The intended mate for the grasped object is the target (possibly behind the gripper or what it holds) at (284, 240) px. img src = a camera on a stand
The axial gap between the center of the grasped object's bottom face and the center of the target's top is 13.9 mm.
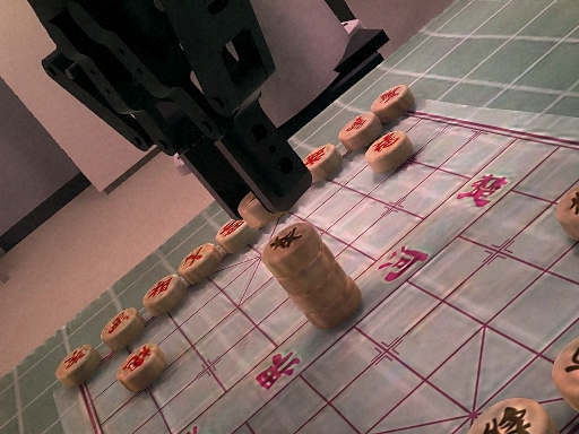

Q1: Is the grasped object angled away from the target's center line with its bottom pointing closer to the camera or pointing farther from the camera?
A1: Closer

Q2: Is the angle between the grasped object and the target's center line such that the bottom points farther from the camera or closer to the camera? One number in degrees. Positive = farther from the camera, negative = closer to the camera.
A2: -5

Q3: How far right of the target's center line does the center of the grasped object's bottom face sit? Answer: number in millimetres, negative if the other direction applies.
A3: 5

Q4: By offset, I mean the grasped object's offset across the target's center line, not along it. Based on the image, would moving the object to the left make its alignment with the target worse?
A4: No
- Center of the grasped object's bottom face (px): (276, 209)
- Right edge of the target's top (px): (309, 221)
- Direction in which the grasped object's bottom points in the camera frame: [0.60, 0.75, 0.28]
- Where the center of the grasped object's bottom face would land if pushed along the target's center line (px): (296, 234)
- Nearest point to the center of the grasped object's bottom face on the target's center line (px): (265, 215)
